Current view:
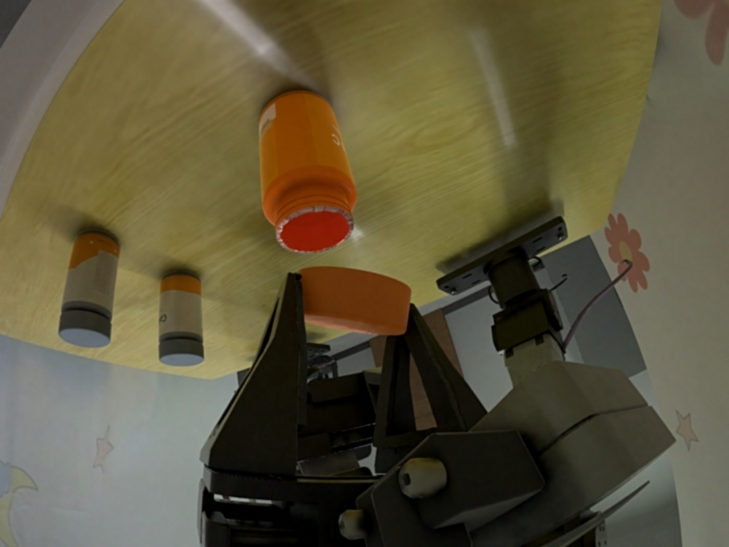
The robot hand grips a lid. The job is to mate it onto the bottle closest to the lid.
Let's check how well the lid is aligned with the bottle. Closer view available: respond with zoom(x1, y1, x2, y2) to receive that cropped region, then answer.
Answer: zoom(230, 150, 450, 370)
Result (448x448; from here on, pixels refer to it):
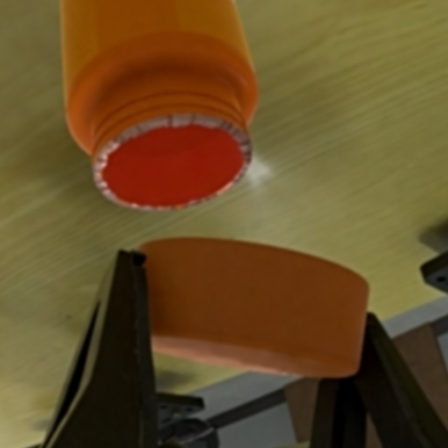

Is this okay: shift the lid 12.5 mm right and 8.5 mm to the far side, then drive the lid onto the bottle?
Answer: Not yet. That move goes the wrong way. Swing the lid's back end 21° right and 12° to the near side, pivoting on its leading end. Shift the lid 12.5 mm left and 8.5 mm to the far side. Then guide it straight on.

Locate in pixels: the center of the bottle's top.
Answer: (174, 168)

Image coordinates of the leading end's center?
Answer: (252, 273)

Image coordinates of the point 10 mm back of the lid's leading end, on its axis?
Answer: (245, 319)

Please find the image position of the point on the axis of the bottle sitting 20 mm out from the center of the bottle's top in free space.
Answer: (187, 237)

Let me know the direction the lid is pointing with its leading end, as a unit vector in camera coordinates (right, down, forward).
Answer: [0.15, -0.96, 0.26]

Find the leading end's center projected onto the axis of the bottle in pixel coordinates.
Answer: (199, 300)

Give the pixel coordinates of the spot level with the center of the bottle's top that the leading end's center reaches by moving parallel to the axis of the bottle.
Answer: (220, 138)
